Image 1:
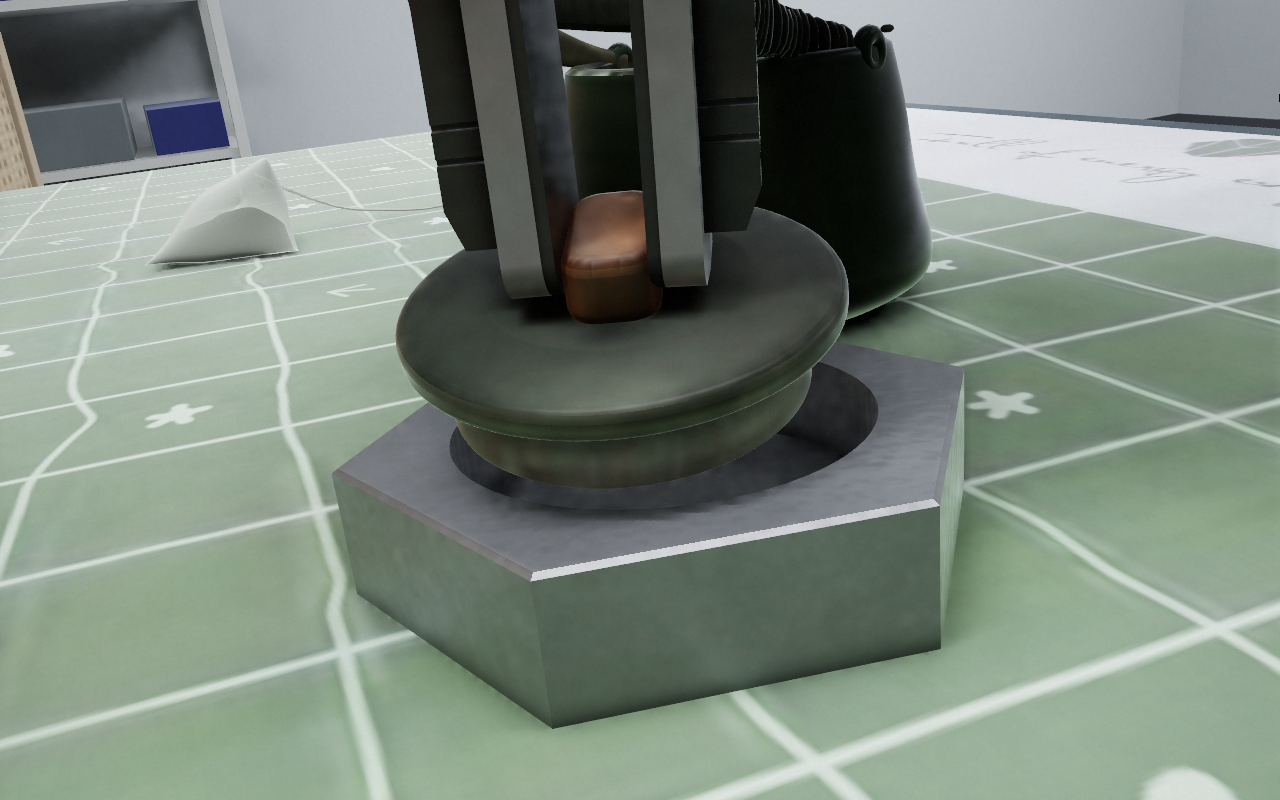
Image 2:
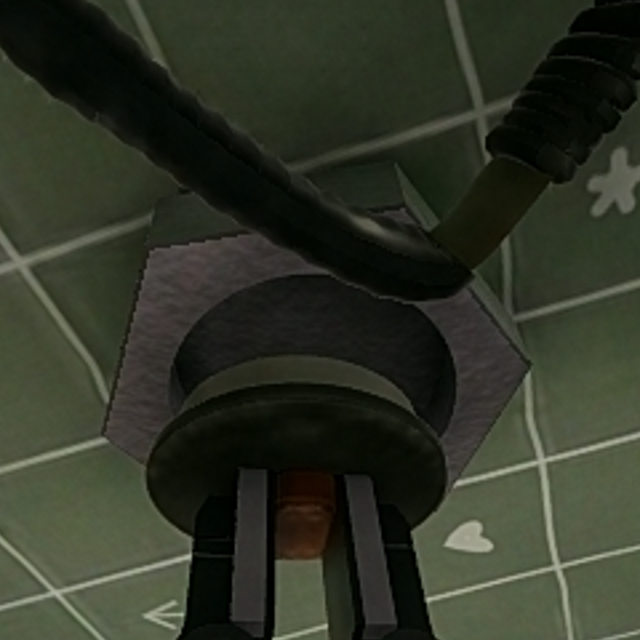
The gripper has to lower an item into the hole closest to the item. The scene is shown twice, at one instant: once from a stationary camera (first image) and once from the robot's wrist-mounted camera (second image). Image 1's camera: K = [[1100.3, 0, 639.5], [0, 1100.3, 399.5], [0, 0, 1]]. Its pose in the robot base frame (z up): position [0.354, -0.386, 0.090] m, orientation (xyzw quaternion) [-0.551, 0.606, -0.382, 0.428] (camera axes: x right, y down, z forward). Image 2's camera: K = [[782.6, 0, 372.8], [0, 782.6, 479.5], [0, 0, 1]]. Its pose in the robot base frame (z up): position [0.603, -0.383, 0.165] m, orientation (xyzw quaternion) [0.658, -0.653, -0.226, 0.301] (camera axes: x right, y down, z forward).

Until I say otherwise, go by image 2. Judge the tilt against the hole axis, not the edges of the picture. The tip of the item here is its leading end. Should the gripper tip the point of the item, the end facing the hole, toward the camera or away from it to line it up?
Away from it

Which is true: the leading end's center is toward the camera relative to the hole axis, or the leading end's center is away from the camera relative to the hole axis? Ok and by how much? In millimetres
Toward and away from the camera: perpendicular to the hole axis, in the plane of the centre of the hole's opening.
3 mm away

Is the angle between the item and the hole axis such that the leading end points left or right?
Right

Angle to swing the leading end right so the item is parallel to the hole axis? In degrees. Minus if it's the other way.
-2.0

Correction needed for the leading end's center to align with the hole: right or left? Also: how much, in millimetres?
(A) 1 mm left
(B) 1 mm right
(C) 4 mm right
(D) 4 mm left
C

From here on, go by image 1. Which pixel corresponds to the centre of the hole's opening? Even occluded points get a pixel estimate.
[661, 415]

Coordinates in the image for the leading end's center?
[631, 379]

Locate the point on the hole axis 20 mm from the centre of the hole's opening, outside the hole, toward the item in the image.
[648, 278]

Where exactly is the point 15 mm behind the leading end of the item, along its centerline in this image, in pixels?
[617, 282]

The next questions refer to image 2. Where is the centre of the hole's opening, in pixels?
[315, 402]

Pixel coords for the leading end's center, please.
[299, 434]

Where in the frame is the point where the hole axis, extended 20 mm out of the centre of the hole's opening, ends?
[320, 466]

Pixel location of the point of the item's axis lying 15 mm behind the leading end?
[299, 496]

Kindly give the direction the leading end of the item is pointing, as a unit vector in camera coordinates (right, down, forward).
[-0.06, -0.84, 0.55]

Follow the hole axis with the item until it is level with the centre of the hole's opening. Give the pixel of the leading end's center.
[298, 413]

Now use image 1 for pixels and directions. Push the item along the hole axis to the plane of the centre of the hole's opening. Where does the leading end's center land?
[636, 425]
